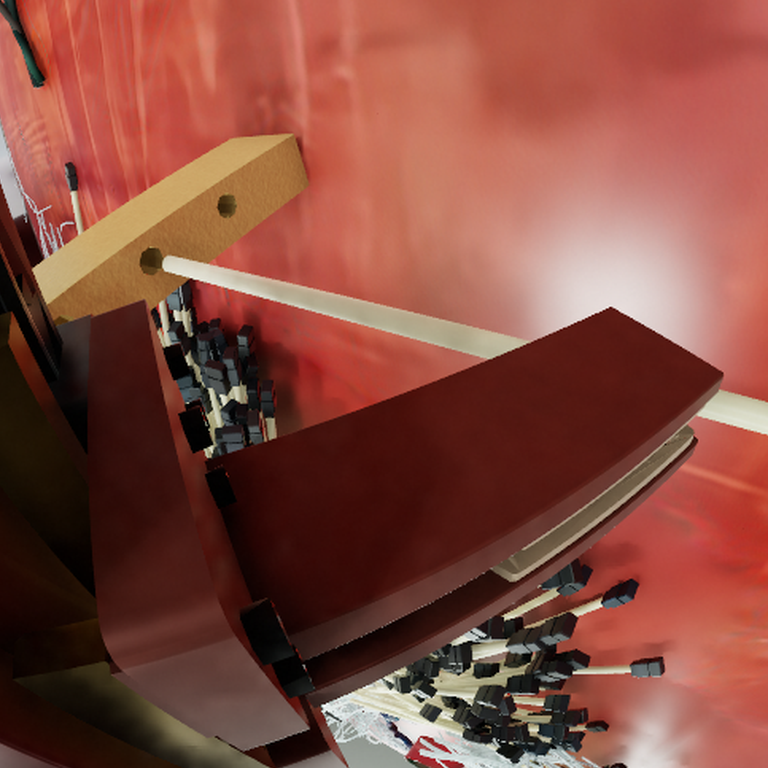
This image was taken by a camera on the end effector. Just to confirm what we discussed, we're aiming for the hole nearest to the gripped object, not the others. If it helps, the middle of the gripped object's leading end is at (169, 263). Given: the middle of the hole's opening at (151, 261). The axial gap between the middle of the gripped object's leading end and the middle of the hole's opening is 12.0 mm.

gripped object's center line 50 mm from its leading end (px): (295, 295)
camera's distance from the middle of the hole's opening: 15.8 cm
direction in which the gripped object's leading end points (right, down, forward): [-0.75, -0.20, 0.63]
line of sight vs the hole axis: 33°
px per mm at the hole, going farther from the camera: 2.6
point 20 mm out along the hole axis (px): (188, 269)
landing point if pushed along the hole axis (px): (148, 259)
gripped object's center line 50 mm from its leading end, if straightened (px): (296, 290)
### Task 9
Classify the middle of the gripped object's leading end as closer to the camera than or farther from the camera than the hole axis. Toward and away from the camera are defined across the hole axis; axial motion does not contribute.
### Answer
closer
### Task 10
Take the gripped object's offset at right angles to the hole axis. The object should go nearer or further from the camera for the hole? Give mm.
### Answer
Further, 1.5 mm.
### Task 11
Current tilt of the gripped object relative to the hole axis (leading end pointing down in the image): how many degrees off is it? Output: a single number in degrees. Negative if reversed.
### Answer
-1
